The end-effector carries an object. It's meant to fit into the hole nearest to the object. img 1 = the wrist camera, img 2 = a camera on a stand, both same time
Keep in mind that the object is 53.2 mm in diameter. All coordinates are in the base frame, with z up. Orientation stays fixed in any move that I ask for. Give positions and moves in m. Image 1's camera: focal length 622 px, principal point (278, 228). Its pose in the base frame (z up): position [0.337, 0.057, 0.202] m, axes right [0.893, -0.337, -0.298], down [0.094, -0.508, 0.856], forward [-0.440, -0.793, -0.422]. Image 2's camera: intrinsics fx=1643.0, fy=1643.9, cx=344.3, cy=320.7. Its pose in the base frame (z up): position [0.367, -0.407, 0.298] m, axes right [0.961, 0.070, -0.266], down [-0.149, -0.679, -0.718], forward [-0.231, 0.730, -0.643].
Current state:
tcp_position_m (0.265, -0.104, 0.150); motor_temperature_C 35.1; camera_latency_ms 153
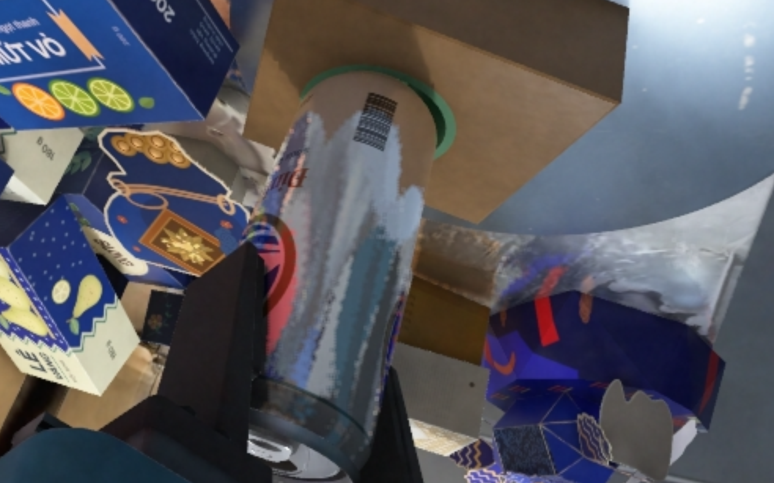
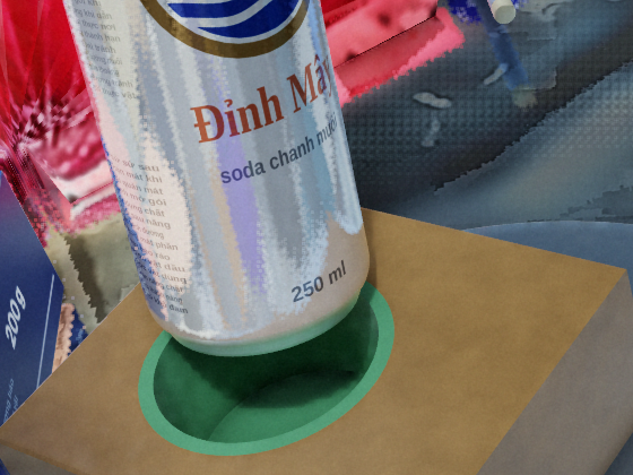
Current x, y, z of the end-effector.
(0.265, -0.104, 0.150)

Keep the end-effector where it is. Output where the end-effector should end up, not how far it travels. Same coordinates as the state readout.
(0.265, -0.104, 0.150)
